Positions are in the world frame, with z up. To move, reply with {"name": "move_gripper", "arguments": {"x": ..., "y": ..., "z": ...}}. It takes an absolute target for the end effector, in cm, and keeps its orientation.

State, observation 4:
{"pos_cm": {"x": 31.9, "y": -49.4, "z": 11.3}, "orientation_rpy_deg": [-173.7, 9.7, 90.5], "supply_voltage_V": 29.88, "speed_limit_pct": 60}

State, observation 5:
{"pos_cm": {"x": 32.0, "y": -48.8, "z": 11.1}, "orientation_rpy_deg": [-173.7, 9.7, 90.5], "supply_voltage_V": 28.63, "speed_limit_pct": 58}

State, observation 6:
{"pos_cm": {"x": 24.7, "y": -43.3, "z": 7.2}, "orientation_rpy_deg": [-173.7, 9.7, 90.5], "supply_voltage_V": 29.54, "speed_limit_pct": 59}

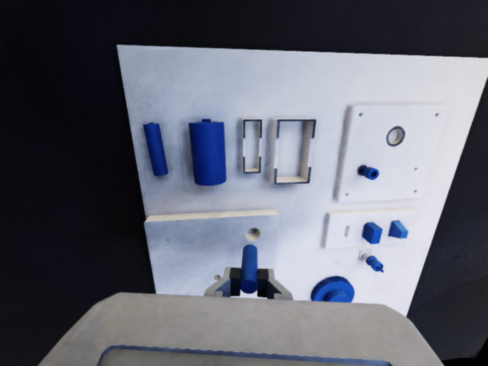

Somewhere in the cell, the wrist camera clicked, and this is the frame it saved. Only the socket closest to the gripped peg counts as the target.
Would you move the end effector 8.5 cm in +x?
{"name": "move_gripper", "arguments": {"x": 33.2, "y": -43.3, "z": 7.2}}
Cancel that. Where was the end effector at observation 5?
{"x": 32.0, "y": -48.8, "z": 11.1}
